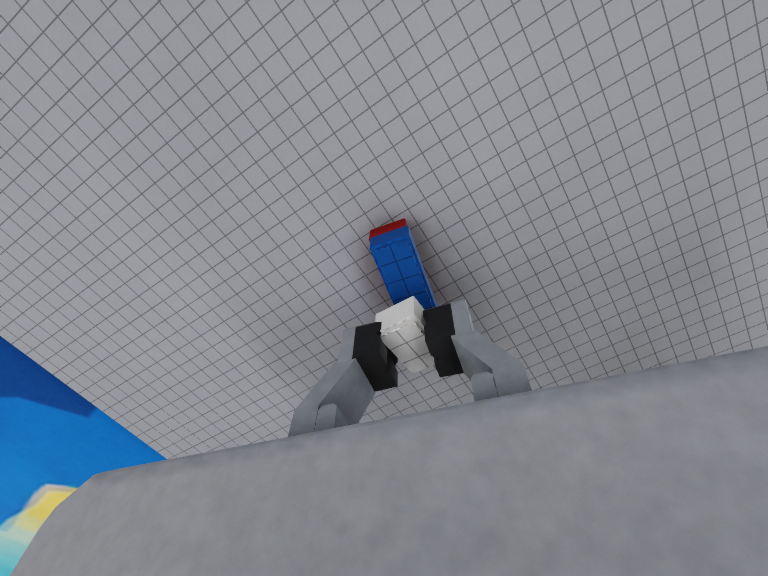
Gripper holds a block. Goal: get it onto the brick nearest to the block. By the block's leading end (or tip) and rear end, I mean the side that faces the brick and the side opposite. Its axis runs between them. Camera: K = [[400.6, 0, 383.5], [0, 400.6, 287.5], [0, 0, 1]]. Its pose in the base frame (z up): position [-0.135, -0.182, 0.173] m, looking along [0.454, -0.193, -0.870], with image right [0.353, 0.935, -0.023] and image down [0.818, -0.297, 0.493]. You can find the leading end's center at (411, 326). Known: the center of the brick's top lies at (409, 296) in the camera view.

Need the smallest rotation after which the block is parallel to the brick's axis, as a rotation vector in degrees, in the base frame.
[-3, -8, 0]
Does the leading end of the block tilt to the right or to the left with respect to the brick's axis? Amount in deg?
1° right
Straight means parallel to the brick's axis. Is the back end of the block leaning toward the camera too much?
No
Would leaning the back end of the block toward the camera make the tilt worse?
No
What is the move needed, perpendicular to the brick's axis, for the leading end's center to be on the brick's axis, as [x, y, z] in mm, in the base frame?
[-3.1, 0.9, 0.0]
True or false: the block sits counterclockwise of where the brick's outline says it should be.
True.
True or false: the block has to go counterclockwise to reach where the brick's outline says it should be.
False.
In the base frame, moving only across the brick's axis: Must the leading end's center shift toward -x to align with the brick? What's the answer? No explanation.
Yes
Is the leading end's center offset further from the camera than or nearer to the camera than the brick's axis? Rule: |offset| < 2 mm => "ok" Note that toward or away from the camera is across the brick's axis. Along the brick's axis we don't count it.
Further
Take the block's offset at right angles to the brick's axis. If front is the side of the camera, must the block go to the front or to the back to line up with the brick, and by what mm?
To the front, 3.2 mm.
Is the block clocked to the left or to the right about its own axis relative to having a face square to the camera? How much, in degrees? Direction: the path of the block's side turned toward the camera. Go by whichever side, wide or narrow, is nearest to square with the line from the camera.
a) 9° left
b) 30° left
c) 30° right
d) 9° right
b
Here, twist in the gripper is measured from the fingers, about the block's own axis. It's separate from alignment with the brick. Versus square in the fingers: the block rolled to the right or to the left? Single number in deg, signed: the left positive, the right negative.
14
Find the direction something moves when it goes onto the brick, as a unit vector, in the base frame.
[0.00, 0.00, -1.00]
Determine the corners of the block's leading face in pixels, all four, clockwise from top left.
(375, 314), (413, 295), (447, 337), (410, 353)
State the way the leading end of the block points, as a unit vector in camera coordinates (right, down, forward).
[0.03, -0.61, 0.79]
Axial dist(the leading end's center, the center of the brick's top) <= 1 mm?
No
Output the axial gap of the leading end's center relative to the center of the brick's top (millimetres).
16.0
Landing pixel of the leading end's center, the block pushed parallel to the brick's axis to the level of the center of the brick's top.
(410, 302)
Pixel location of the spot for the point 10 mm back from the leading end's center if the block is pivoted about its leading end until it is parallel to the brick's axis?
(413, 343)
